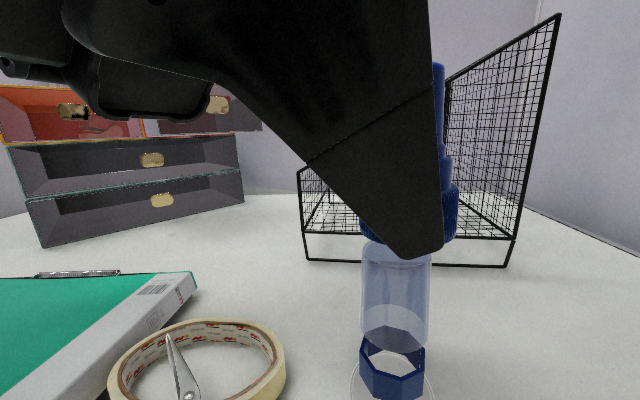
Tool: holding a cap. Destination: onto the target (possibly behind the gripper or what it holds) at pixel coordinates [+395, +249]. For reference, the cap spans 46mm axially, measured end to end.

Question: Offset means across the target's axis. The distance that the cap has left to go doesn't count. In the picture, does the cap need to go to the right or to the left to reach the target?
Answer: It needs to go to the left.

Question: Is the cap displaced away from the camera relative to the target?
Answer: Yes
